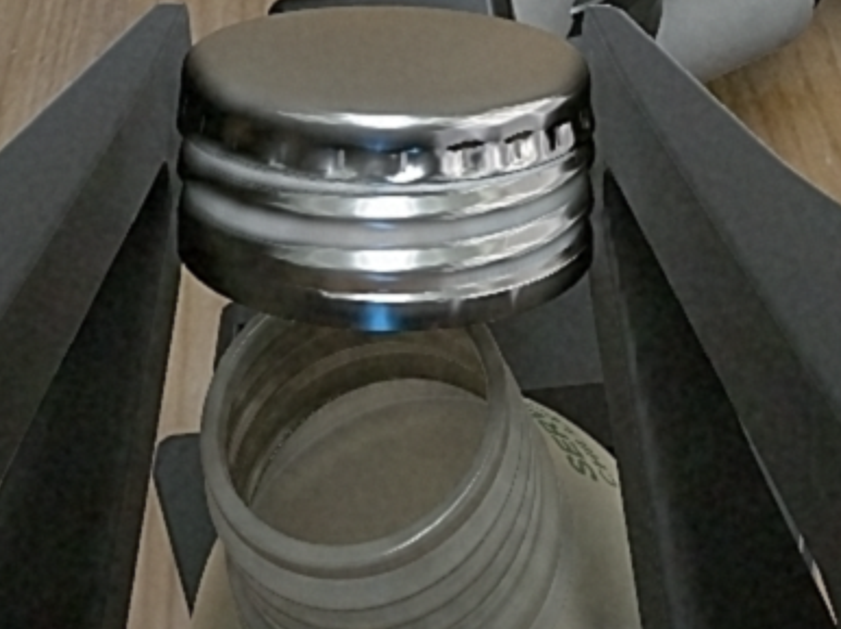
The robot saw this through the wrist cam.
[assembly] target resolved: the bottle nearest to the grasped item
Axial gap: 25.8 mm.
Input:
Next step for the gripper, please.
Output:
Swing the grasped item's top 18° left and 24° towards the camera, pivoting on its bottom. Shift the grasped item 8.4 mm left and 3.0 mm away from the camera. Then slide it straight on.
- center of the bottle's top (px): (350, 399)
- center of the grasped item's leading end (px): (383, 229)
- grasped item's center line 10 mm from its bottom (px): (384, 123)
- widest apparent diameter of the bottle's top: 326 px
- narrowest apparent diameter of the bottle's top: 283 px
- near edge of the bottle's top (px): (396, 554)
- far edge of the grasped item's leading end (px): (328, 157)
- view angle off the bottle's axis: 35°
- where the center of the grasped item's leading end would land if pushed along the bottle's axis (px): (433, 394)
